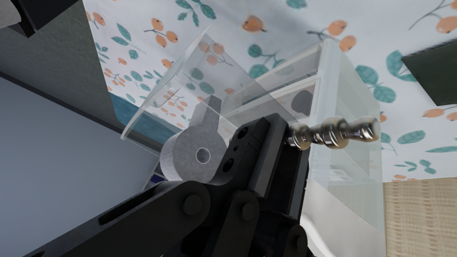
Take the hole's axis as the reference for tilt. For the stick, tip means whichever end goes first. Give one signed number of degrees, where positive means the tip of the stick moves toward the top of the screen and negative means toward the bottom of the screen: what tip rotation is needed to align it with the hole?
-4
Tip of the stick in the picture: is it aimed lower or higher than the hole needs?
higher
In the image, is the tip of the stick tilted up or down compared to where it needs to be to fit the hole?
up
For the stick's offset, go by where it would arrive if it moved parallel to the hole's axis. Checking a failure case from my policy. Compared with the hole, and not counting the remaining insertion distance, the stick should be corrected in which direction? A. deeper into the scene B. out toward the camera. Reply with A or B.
A
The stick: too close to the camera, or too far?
Too close
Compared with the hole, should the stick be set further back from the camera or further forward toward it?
Further back
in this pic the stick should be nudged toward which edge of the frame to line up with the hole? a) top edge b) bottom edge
b
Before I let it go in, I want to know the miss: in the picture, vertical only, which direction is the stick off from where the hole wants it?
Up
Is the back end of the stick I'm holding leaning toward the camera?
Yes.
